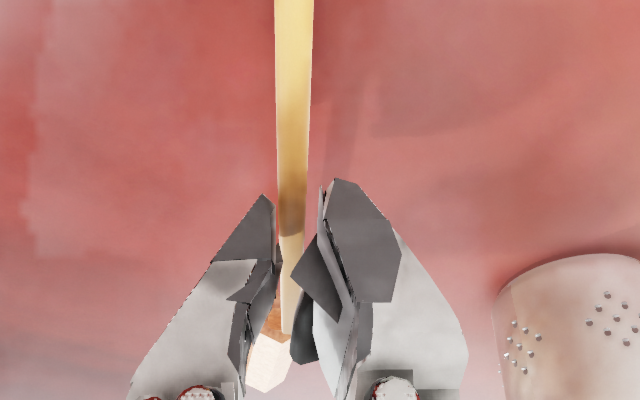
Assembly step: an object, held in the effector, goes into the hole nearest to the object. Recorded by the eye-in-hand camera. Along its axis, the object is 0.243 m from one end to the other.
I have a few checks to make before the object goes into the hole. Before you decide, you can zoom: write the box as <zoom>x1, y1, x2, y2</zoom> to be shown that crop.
<zoom>230, 250, 340, 360</zoom>
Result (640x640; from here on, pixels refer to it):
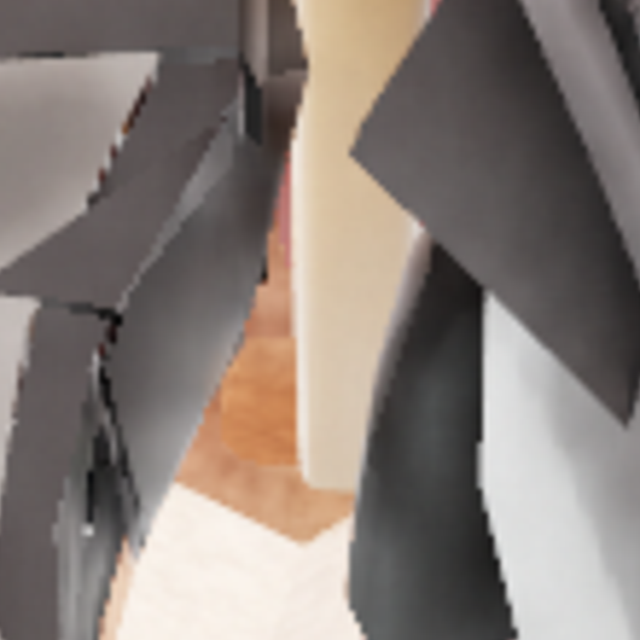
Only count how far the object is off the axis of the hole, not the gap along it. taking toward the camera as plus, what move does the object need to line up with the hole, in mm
-2.6 mm
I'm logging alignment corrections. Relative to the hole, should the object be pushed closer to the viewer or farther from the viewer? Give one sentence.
It should be pushed farther from the viewer.
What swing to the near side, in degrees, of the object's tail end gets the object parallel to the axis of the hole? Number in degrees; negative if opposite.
-8
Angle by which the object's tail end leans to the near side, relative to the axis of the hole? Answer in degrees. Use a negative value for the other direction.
8
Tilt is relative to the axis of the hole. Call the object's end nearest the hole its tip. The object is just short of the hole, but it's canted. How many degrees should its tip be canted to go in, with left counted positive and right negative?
+6°
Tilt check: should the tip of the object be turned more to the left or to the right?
left
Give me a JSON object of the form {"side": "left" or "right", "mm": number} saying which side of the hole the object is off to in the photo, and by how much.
{"side": "right", "mm": 4.5}
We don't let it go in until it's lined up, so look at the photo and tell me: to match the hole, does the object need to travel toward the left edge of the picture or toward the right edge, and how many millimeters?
Toward the left edge, 4.5 mm
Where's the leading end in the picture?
[354, 442]
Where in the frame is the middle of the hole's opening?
[289, 401]
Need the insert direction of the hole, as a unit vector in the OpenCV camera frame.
[-0.19, 0.58, 0.79]
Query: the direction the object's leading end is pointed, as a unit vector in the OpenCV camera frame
[-0.04, 0.51, 0.86]
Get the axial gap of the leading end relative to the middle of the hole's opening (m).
0.0030
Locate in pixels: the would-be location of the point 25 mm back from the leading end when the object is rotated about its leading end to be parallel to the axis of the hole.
[424, 245]
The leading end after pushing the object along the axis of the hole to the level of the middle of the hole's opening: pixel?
[346, 463]
